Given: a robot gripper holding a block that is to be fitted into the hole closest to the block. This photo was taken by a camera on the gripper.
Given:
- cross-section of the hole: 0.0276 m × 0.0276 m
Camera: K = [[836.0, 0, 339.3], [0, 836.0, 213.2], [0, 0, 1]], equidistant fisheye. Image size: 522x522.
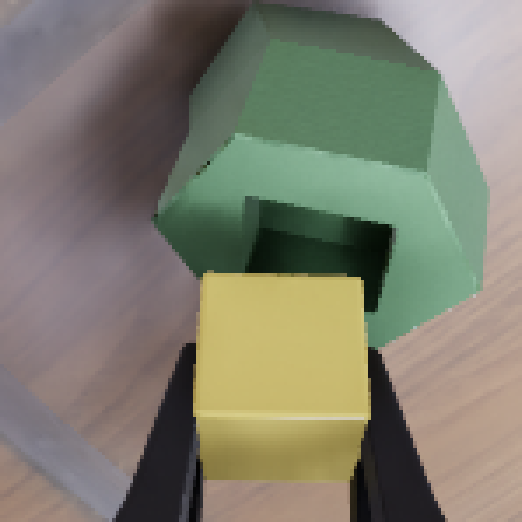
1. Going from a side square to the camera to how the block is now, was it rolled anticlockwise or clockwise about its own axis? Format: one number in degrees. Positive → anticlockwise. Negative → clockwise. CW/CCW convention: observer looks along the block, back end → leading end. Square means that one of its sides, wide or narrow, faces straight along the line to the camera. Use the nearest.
-2
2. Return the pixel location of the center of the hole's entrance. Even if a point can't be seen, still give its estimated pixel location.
(314, 258)
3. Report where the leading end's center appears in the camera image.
(280, 316)
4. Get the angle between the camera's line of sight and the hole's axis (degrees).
53°
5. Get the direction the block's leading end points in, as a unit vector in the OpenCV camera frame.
[-0.04, -0.77, 0.64]
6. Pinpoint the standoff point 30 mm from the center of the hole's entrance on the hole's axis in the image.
(279, 398)
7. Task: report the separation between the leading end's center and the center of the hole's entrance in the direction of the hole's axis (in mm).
14 mm
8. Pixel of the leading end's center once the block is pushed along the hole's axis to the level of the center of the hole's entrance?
(296, 254)
